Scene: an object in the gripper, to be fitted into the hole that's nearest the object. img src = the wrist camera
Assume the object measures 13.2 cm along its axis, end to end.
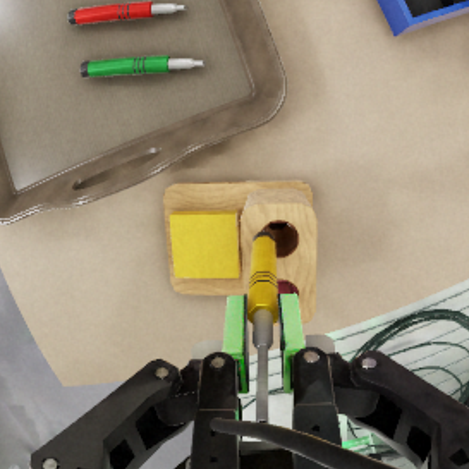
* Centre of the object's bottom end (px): (263, 240)
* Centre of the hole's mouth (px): (279, 239)
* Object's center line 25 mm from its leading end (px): (263, 260)
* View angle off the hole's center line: 16°
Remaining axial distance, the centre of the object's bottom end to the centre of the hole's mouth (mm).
Can't tell exactly at this size: roughly 0 to 10 mm. A closer look would help.
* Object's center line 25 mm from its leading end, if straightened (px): (263, 253)
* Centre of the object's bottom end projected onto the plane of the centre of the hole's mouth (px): (264, 239)
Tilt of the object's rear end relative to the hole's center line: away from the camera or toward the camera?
Away
